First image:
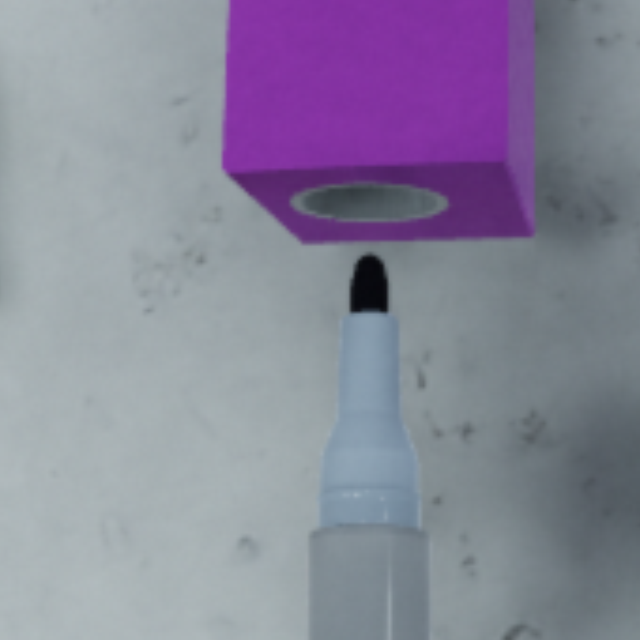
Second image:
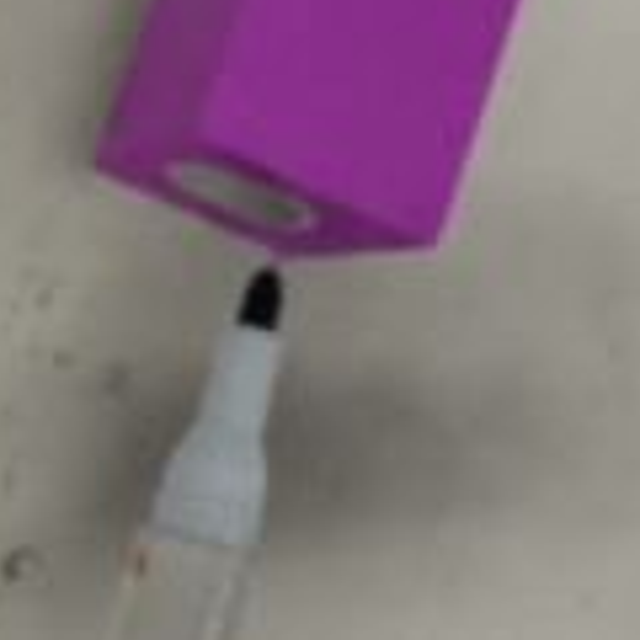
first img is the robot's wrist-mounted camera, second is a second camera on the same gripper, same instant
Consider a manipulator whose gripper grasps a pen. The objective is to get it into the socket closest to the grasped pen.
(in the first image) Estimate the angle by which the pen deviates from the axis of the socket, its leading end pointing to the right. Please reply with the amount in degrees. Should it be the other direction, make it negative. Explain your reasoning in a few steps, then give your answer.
Leading end at (369, 254)
30 mm back along its center line: (369, 523)
If it were straight, that would be at (366, 527)
The difference has a component of 2.4 px to the right
At about 9.38 px/mm, that's 2.4 / 9.38 = 0.3 mm
Its rear end leans asin(0.3 / 30) = 1° that way, so its leading end points to the left
=> -1

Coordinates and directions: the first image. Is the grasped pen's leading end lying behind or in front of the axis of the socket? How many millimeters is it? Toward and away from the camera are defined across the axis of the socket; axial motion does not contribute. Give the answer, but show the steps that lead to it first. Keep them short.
The first image: leading end at (369, 254), socket at (369, 203)
The second image: leading end at (270, 269), socket at (241, 196)
Let g be the gap along the axis, d the offset away from the first image's camera, and s the offset to the right in the first image
s ≈ 0.1 mm
In the first image it looks 5.7 mm out along the axis: 0.97 g + 0.25 d = 5.7
In the second image it looks 5.8 mm across the axis (right is positive): -0.53 d + 0.85 s = 5.8
Solving: g = 8.7 mm, d = -10.8 mm
=> 10.8 mm in front

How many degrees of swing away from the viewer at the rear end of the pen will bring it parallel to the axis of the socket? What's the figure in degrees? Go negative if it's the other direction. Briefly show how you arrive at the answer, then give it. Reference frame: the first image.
If it were straight, the pen would be seen about 78° from end-on
It's seen about 70° from end-on
Its rear end leans 78 - 70 = 8° toward the viewer, so its leading end points away from the viewer
=> 8
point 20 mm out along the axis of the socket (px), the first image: (367, 369)
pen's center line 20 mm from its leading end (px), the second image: (226, 442)
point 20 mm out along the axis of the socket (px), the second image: (184, 355)
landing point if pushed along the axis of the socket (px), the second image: (296, 197)
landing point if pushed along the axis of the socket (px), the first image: (371, 179)
